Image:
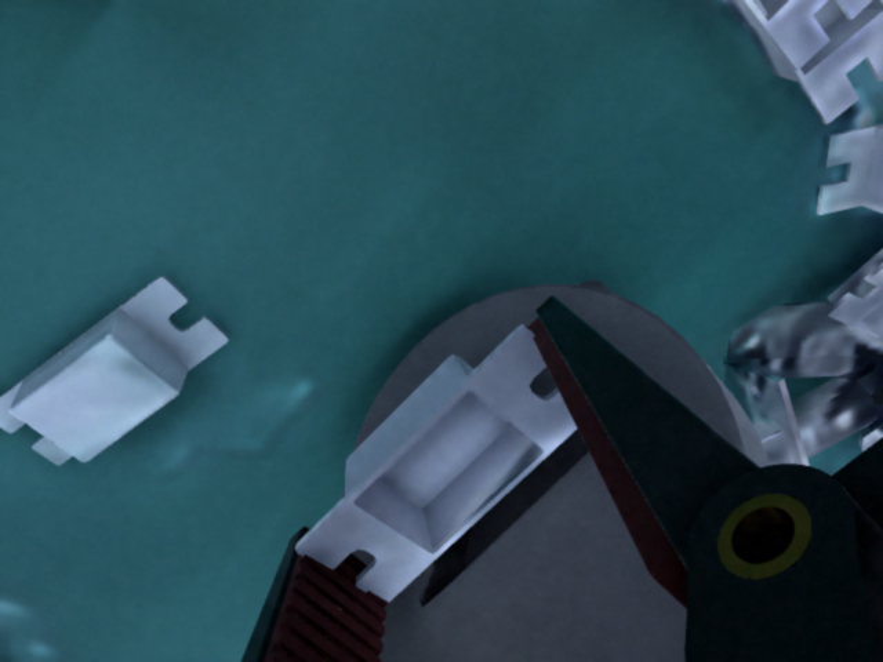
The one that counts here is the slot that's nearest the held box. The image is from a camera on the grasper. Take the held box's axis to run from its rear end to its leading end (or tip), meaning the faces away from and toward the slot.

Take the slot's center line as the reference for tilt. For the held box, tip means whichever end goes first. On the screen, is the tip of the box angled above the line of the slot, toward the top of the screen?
No
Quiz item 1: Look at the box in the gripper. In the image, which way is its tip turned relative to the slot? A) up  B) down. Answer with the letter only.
B
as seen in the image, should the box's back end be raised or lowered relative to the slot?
it should be lowered.
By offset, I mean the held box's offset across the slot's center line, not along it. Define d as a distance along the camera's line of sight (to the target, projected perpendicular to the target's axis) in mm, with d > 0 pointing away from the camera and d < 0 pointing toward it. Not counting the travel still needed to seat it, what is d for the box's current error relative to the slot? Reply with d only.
-1
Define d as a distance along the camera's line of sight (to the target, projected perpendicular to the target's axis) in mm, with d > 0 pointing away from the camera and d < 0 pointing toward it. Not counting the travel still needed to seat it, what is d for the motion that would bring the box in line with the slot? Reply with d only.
1
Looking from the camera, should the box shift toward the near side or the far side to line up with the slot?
Far side
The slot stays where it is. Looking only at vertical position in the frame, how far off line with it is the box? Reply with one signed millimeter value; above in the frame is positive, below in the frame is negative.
-1 mm
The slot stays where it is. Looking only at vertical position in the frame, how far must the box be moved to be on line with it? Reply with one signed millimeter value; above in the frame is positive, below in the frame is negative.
+1 mm
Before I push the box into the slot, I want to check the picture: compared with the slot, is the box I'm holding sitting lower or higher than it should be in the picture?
lower
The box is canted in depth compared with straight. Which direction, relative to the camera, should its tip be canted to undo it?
Away from the camera
